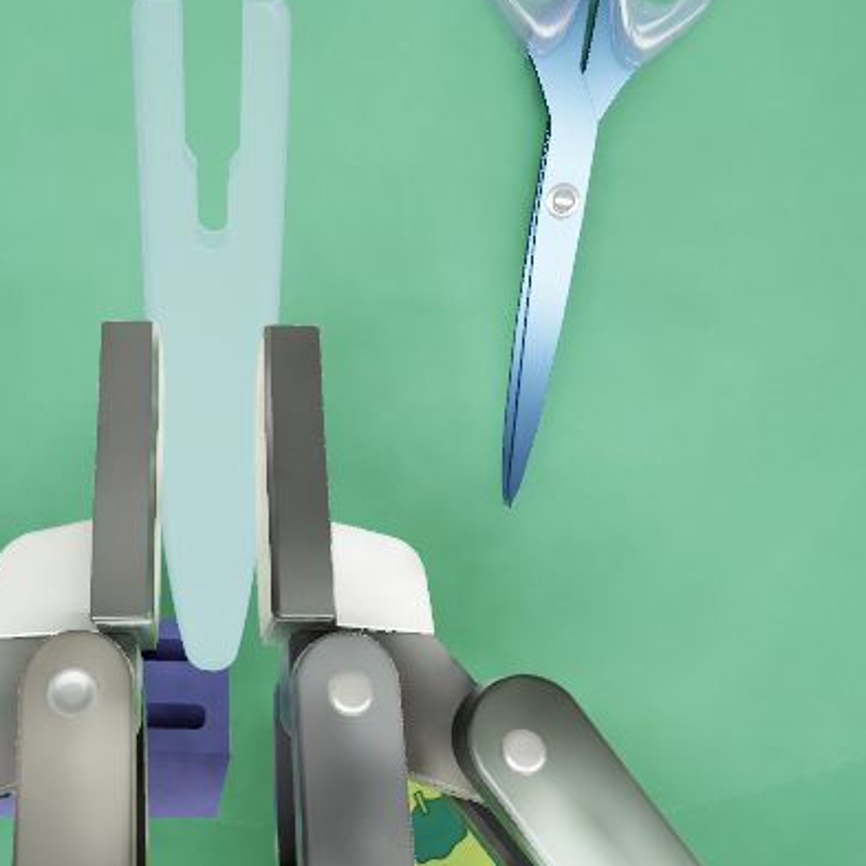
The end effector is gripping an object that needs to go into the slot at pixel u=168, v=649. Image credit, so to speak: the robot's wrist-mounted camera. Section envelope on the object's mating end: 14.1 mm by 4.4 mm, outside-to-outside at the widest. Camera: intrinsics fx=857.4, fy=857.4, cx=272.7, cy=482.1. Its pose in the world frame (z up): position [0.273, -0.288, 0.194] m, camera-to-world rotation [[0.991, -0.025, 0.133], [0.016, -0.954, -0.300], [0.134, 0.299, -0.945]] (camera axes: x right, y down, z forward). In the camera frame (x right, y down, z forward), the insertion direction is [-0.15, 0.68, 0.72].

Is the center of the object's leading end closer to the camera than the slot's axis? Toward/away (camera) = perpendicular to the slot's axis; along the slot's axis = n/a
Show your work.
Leading end at [211, 666], slot at [168, 649]
Gap along the axis ≈ 4.7 mm
Pushed straight in, it lands at [209, 679]
Its miss has a component of 23.8 px closer to the camera
Scale that way ≈ 4.49 px/mm
Offset = 23.8 / 4.49 = 5.3 mm
=> yes
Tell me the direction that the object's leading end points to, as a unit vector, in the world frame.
[0.02, -0.91, -0.42]
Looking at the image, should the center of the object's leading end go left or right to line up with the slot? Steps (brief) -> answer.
Leading end at [211, 666], slot at [168, 649]
Gap along the axis ≈ 4.7 mm
Pushed straight in, it lands at [209, 679]
Its miss has a component of 44.1 px right
Scale that way ≈ 5.13 px/mm
Offset = 44.1 / 5.13 = 8.6 mm
=> left
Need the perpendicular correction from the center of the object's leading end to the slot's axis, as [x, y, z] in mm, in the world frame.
[-7.6, 3.8, -5.5]
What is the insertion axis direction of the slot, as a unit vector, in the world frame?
[-0.07, -0.86, -0.50]
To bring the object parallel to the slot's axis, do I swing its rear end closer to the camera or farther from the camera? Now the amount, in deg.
closer, 4°
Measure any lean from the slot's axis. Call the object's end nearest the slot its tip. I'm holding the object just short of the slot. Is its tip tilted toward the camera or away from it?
Toward the camera.
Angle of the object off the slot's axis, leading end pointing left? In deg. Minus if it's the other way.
-6
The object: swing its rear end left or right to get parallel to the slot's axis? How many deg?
right, 6°
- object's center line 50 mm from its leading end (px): [211, 469]
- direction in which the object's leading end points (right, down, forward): [-0.05, 0.74, 0.67]
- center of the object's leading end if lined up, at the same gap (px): [170, 636]
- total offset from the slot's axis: 10.1 mm
